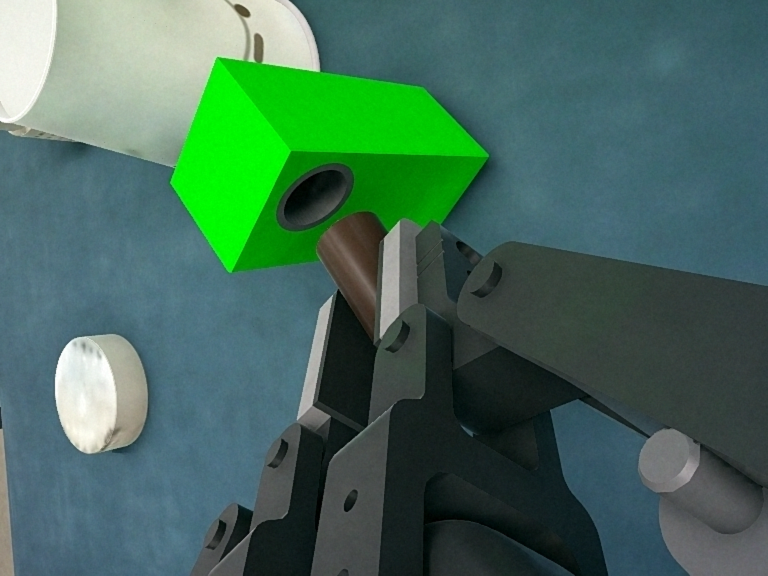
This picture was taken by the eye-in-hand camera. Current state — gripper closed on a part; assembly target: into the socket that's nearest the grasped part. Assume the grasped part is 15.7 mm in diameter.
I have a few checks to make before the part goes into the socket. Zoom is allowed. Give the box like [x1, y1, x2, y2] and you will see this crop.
[260, 110, 460, 310]
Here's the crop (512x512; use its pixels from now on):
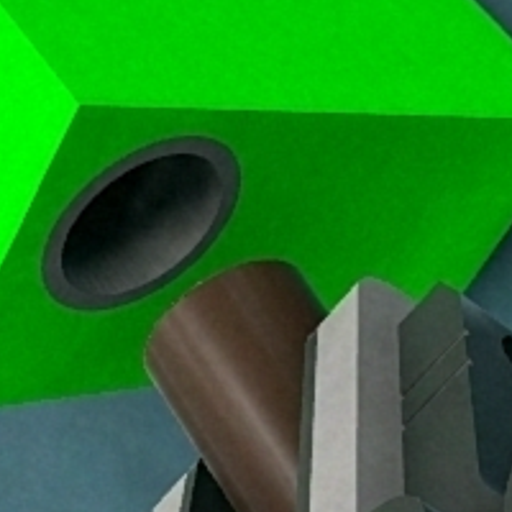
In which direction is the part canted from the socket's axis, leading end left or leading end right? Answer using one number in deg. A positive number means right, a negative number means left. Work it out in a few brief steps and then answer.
Leading end at (224, 321)
10 mm back along its center line: (281, 409)
If it were straight, that would be at (289, 404)
The difference has a component of 9.0 px left
At about 12.03 px/mm, that's 9.0 / 12.03 = 0.7 mm
Its rear end leans asin(0.7 / 10) = 4° that way, so its leading end points right
Final answer: 4
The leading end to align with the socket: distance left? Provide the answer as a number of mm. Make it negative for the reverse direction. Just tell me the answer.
0.5
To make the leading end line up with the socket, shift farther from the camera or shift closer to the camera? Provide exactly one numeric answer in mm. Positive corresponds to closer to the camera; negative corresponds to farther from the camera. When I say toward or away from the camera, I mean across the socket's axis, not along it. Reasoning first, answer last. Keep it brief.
Leading end at (224, 321), socket at (143, 226)
Gap along the axis ≈ 13.2 mm
Pushed straight in, it lands at (144, 218)
Its miss has a component of 5.8 px closer to the camera
Scale that way ≈ 6.29 px/mm
Offset = 5.8 / 6.29 = 0.9 mm
Final answer: -0.9
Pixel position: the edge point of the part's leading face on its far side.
(250, 356)
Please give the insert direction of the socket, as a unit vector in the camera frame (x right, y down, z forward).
[-0.56, -0.72, 0.40]
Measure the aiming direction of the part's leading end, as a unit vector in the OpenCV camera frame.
[-0.50, -0.77, 0.40]
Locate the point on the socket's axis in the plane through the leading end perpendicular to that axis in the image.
(223, 329)
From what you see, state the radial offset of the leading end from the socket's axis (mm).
1.0 mm
